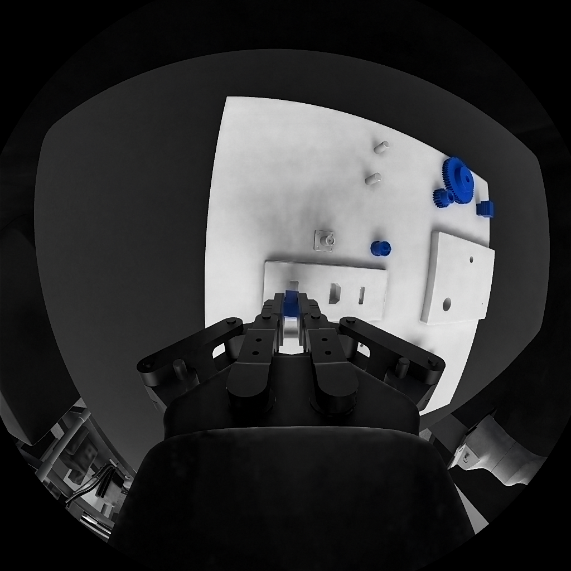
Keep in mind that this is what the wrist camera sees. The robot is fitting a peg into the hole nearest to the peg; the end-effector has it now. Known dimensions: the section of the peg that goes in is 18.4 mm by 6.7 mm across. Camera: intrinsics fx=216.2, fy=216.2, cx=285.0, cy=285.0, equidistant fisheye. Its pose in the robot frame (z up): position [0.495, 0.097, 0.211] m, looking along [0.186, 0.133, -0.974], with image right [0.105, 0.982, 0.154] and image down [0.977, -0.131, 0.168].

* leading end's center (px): (290, 301)
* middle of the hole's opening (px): (293, 292)
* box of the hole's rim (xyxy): [288, 280, 298, 304]
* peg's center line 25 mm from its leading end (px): (290, 309)
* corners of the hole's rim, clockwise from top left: (289, 280), (298, 281), (297, 304), (288, 303)
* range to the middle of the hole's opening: 17.9 cm
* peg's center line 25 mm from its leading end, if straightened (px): (297, 310)
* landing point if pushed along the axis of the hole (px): (289, 299)

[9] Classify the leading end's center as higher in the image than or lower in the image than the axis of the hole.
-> lower

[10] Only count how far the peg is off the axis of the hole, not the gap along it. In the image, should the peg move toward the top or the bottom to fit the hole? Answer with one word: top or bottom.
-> top

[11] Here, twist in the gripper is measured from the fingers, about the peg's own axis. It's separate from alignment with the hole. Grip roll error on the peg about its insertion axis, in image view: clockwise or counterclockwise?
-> clockwise

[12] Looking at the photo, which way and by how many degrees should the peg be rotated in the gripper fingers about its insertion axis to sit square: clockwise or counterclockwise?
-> counterclockwise, 7°

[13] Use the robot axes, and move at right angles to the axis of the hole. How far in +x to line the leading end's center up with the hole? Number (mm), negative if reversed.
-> -5.3

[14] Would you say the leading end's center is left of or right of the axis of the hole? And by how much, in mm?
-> left, 3.6 mm

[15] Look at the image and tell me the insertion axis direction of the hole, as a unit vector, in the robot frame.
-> [0.00, 0.00, -1.00]

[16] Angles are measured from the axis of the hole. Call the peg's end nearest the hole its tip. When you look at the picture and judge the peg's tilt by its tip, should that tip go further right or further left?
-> The tip should go further left.

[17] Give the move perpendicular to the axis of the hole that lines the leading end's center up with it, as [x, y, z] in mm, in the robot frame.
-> [-5.3, 4.2, 0.0]

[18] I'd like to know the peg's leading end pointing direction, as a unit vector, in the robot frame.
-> [0.03, 0.17, -0.98]
